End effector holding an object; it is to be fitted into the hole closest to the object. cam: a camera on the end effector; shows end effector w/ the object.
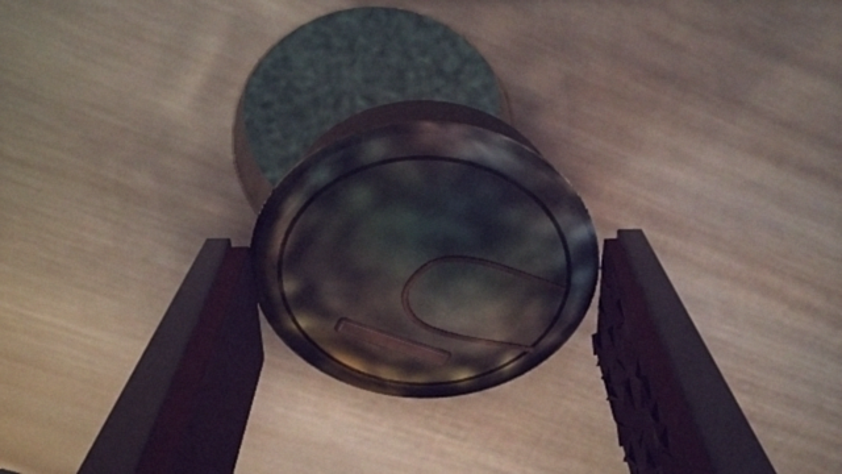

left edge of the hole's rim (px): [234, 164]
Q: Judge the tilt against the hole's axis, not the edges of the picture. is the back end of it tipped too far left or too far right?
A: left
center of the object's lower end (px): [422, 222]
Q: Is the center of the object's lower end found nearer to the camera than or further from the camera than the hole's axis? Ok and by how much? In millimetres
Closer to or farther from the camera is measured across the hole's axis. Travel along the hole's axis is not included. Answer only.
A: 8.6 mm further
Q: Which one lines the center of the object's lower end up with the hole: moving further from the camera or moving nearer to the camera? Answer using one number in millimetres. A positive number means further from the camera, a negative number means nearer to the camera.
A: -8.6
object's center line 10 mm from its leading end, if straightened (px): [427, 252]
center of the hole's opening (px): [374, 147]
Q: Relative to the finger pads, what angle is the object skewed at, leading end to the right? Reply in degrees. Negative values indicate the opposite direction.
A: 0.3
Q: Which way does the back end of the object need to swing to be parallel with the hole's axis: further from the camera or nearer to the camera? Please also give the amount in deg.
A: 9.4° nearer
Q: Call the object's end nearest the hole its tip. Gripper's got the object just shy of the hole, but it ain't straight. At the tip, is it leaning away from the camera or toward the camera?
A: Toward
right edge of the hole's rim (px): [514, 130]
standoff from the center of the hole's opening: 11.6 mm
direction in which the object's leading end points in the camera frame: [0.01, -0.59, 0.81]
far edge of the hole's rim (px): [390, 270]
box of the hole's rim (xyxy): [234, 7, 513, 270]
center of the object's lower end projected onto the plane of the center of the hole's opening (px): [417, 191]
